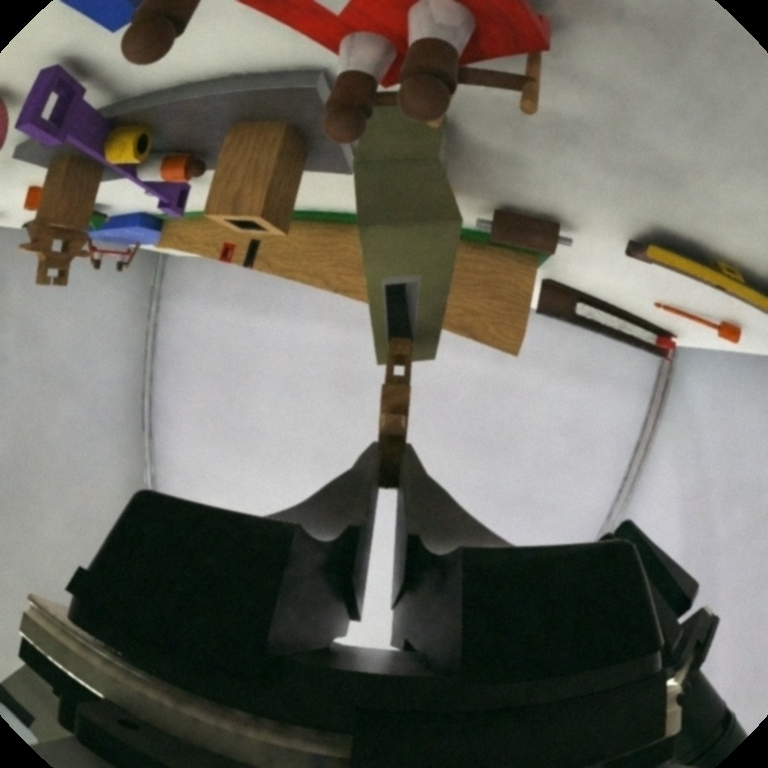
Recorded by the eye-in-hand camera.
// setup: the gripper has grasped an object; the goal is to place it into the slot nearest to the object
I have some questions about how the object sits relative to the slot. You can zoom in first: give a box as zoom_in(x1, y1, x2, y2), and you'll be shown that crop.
zoom_in(230, 220, 550, 540)
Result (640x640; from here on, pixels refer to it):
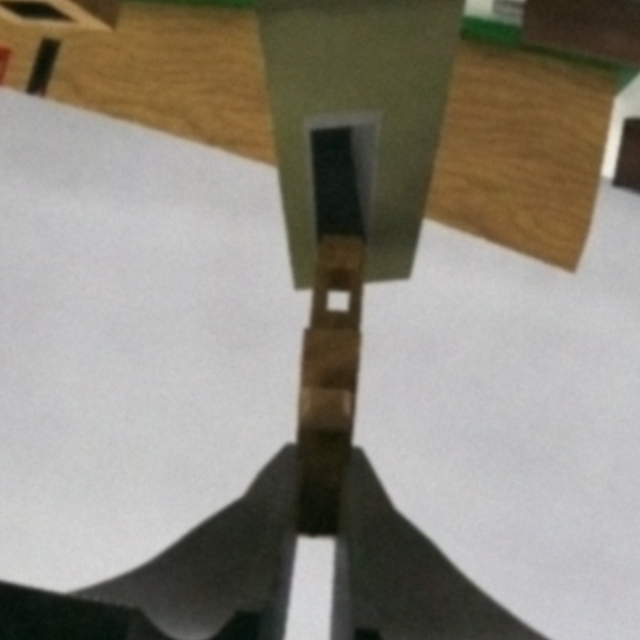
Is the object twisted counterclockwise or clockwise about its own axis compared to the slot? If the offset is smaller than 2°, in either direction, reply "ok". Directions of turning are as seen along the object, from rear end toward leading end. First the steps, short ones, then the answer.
Across its leading end, its midline runs from (322,245) to (361,248)
Matched to the slot, that would run from (322,246) to (361,248)
So it's rolled about 1° clockwise
Answer: ok
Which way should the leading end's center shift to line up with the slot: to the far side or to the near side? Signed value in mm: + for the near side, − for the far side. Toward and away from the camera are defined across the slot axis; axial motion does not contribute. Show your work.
Leading end at (342,247), slot at (342,196)
Gap along the axis ≈ 2.2 mm
Pushed straight in, it lands at (341,238)
Its miss has a component of 40.9 px to the far side
Scale that way ≈ 2.43 px/mm
Offset = 40.9 / 2.43 = 16.8 mm
Answer: 16.8
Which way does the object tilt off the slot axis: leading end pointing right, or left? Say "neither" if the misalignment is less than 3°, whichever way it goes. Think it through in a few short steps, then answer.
Leading end at (342,247)
50 mm back along its center line: (321,482)
If it were straight, that would be at (371,481)
The difference has a component of 50.3 px left
At about 5.22 px/mm, that's 50.3 / 5.22 = 9.6 mm
Its rear end leans asin(9.6 / 50) = 11° that way, so its leading end points right
Answer: Right
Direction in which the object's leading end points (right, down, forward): [0.09, -0.94, 0.32]
